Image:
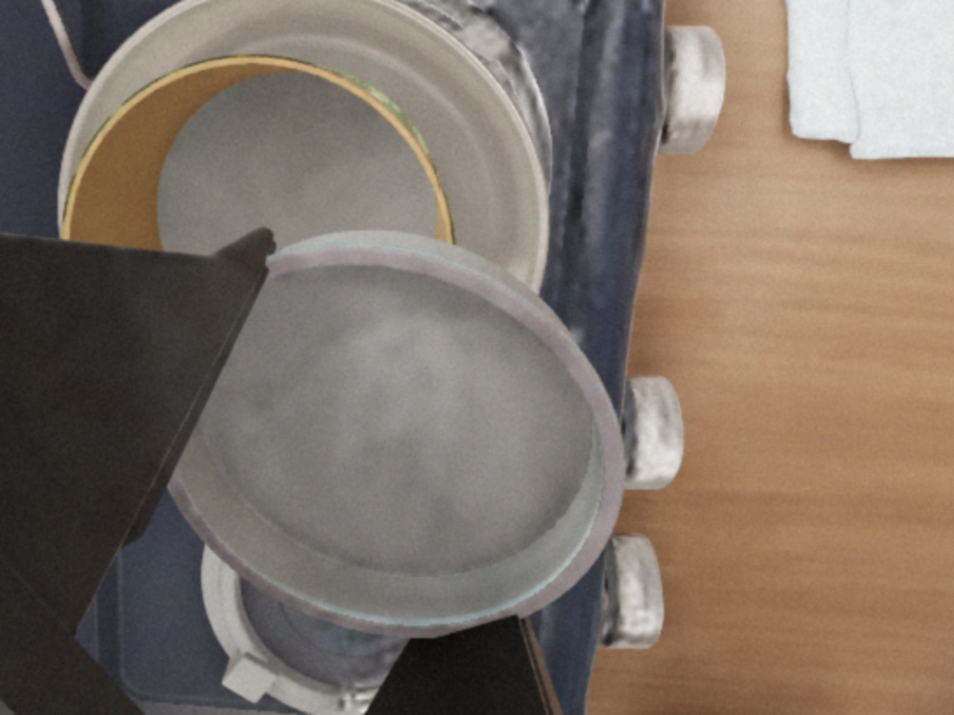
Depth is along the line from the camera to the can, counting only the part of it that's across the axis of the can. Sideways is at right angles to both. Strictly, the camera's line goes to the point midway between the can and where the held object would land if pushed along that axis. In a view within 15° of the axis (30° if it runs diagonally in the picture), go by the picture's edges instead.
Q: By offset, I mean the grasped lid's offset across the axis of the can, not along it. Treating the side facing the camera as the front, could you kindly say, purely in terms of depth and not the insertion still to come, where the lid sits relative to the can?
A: Behind it
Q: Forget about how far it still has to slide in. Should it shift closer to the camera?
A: Yes
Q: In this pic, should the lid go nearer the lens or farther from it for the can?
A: Nearer
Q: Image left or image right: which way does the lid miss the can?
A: Image right
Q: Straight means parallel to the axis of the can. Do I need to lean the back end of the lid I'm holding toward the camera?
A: Yes.
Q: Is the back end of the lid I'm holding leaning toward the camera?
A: No.
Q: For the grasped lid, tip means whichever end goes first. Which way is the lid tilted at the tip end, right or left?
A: Right
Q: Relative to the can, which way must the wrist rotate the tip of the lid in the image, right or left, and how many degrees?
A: Left, 3 degrees
